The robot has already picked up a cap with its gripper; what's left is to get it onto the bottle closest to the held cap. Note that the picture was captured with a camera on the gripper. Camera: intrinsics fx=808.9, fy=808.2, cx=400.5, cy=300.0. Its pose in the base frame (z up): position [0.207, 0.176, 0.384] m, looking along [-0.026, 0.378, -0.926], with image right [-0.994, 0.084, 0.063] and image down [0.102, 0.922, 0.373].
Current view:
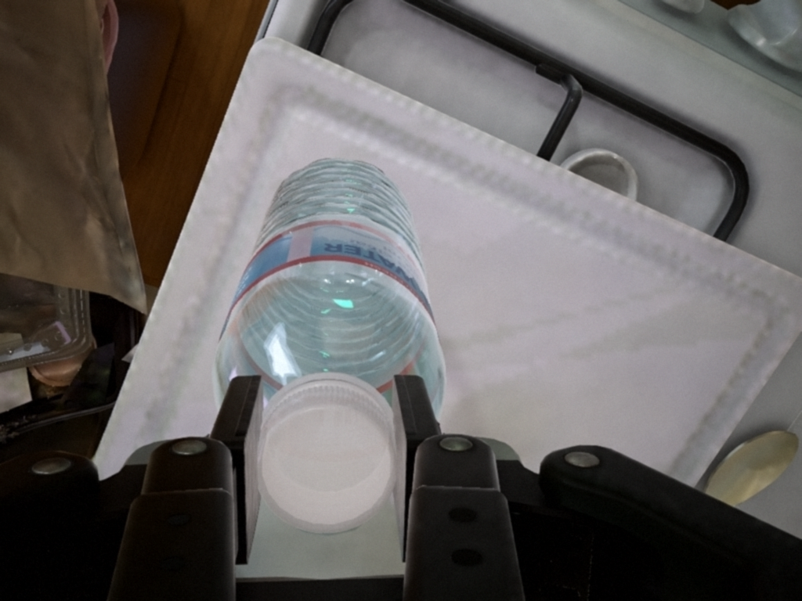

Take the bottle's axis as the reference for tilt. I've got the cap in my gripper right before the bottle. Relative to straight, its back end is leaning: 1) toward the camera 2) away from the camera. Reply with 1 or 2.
1

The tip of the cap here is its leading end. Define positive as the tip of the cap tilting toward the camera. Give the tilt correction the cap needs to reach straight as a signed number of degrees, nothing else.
7

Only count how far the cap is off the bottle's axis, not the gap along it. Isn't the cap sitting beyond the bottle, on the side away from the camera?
No

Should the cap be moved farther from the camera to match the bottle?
Yes

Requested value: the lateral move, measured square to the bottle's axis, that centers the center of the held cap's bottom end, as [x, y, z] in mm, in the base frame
[2.2, 15.9, 0.0]

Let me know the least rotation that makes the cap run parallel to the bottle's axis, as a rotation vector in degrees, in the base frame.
[-7, 1, 0]

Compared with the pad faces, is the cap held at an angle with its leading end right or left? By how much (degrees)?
0°

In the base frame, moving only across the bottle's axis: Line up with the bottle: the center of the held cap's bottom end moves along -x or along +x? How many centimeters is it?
0.22 cm +x
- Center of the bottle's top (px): [327, 489]
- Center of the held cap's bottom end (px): [327, 437]
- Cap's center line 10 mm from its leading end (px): [326, 459]
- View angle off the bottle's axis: 35°
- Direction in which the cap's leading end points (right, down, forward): [-0.07, -0.25, 0.97]
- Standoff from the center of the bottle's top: 0.51 cm
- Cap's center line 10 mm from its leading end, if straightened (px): [326, 465]
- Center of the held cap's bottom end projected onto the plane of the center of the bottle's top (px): [328, 425]
